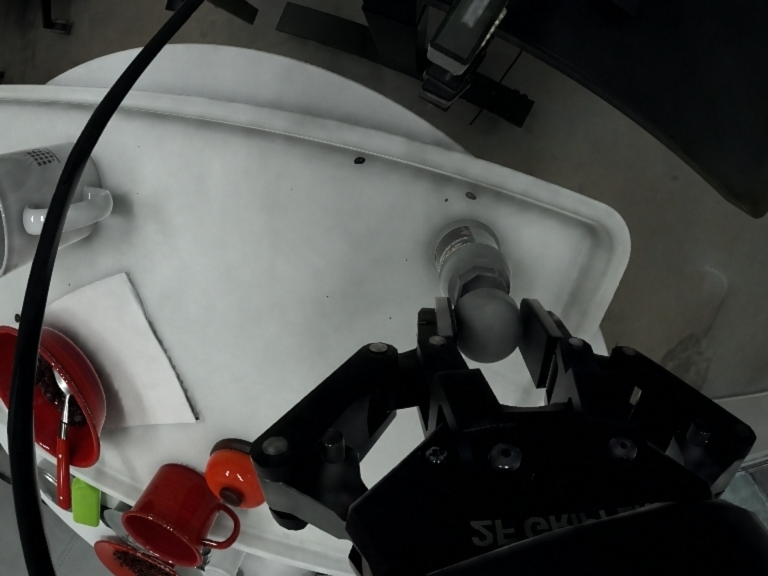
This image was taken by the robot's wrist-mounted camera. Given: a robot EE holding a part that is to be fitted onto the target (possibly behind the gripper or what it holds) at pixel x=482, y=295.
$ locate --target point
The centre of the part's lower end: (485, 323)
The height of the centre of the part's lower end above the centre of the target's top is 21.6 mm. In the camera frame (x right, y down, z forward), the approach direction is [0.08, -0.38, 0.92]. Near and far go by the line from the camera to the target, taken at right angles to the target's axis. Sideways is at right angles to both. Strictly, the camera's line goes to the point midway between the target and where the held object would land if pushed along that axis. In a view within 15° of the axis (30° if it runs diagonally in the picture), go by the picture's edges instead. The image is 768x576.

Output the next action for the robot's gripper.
Tilt the part's back end 3° left and 7° to the far side, pivoting on its leading end. Shift the part 2.7 mm right and 2.6 mm to the near side. Then push it straight on.
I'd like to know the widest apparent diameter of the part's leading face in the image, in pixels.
73
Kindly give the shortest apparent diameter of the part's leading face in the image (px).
67
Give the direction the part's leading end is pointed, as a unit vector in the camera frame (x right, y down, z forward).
[0.07, -0.25, 0.97]
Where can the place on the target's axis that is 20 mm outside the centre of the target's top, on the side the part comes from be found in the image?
(488, 314)
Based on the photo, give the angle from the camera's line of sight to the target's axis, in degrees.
25
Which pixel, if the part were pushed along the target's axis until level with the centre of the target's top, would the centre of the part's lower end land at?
(478, 302)
